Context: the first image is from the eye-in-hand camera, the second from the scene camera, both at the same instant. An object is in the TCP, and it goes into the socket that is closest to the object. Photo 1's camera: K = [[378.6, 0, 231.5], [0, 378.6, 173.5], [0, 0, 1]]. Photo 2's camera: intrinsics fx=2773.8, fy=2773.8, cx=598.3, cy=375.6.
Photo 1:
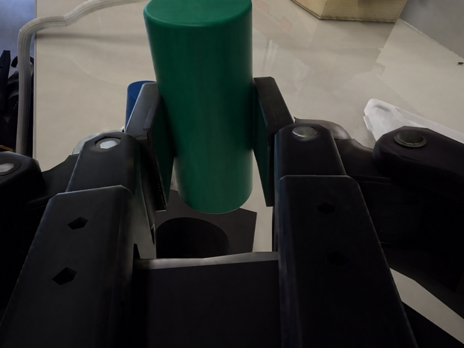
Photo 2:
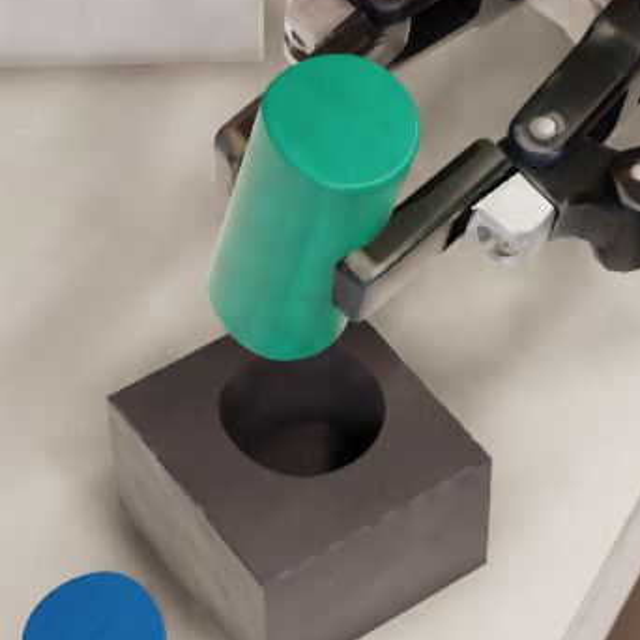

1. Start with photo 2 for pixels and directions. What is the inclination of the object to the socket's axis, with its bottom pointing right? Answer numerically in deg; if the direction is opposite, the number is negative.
-11
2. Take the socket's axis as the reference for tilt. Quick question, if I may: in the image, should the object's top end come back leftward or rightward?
It should come back 11° leftward.
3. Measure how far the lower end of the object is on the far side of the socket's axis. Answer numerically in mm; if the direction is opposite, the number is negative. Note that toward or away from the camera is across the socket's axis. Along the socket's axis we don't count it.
1.1
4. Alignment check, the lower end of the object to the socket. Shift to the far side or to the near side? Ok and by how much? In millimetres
1.1 mm to the near side
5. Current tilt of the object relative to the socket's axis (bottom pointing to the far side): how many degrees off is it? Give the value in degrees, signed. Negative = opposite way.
11
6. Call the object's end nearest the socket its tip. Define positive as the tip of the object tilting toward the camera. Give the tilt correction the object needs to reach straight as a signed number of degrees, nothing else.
11
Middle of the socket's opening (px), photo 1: (192,246)
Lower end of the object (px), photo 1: (216,186)
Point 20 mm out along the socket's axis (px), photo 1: (200,214)
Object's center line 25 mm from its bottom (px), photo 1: (210,129)
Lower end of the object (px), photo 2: (279,296)
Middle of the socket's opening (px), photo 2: (302,409)
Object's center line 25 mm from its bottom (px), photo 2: (302,230)
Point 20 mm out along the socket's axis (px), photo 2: (300,345)
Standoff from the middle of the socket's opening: 33.4 mm
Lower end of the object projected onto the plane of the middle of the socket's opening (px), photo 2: (283,405)
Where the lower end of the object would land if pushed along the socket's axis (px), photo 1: (200,243)
